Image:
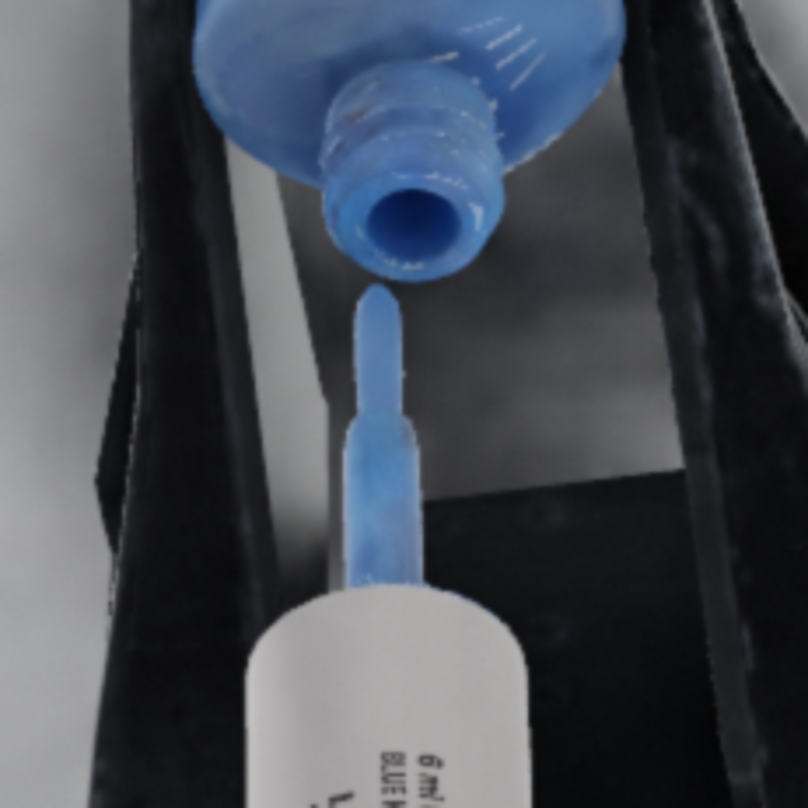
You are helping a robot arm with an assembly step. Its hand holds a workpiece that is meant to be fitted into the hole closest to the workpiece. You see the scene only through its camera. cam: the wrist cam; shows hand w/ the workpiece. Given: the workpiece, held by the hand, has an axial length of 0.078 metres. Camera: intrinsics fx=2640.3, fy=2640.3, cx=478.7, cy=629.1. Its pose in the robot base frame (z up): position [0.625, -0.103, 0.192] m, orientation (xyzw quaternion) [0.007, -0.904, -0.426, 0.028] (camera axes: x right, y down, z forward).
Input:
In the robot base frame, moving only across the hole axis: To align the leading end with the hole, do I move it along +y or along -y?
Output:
-y

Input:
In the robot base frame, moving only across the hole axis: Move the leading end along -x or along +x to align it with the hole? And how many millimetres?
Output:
3 mm -x

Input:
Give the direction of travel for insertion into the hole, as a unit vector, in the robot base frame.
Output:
[0.00, 0.00, -1.00]

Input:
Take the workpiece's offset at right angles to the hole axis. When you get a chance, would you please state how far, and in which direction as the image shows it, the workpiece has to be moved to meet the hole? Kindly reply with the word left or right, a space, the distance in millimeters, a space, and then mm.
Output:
right 3 mm

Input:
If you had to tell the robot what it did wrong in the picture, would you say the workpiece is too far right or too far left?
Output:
I'd say it's too far left.

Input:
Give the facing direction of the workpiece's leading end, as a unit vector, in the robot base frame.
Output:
[0.00, 0.03, -1.00]

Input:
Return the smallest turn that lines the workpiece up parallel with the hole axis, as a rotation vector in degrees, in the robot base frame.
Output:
[-2, 0, 0]

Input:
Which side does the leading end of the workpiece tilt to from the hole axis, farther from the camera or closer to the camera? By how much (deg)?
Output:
2° farther

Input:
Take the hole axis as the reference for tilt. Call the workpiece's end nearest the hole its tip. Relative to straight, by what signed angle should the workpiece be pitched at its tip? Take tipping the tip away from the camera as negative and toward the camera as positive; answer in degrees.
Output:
+2°

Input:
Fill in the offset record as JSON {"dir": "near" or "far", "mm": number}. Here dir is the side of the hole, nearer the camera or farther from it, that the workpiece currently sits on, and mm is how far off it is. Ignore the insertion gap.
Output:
{"dir": "far", "mm": 2}

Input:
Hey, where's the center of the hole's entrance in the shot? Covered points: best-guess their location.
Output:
[413, 226]

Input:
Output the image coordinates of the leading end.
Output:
[377, 292]

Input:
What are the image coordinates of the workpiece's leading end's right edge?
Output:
[397, 291]

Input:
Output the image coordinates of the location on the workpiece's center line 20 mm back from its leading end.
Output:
[382, 503]

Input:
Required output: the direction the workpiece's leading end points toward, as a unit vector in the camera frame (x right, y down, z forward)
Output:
[-0.04, -0.75, 0.66]

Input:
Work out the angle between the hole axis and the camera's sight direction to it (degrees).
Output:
42

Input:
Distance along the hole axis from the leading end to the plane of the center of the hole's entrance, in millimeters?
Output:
4 mm

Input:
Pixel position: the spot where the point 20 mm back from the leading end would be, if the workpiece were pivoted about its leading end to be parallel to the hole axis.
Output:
[383, 509]

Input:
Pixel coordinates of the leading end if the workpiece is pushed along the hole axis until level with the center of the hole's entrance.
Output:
[376, 248]
